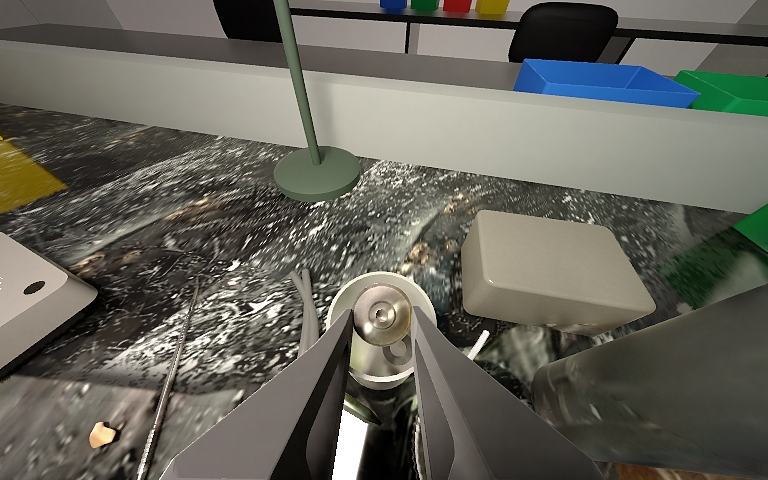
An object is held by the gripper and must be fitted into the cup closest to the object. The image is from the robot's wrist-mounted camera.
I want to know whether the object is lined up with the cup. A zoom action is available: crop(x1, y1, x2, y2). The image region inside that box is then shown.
crop(280, 220, 480, 420)
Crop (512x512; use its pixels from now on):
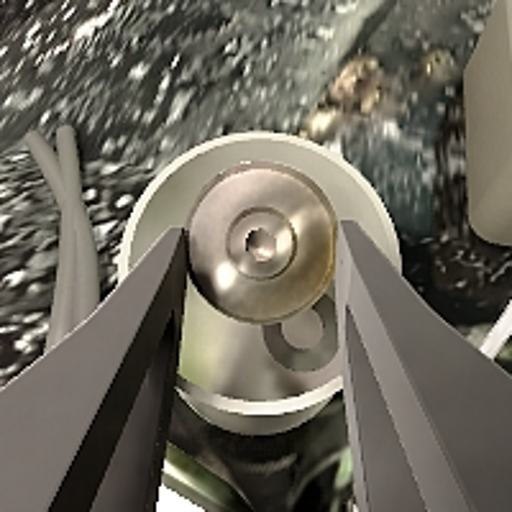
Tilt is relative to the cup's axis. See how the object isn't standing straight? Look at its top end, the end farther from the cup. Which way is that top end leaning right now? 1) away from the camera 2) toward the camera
2
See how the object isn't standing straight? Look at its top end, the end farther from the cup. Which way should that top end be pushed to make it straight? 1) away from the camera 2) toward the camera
1
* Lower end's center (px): (261, 237)
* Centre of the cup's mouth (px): (260, 251)
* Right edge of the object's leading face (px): (338, 240)
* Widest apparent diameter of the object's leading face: 157 px
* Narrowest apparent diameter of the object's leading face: 152 px
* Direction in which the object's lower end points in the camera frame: [0.00, 0.12, 0.99]
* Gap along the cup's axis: 9 mm
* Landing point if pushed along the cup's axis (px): (260, 253)
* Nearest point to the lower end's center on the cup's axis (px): (261, 235)
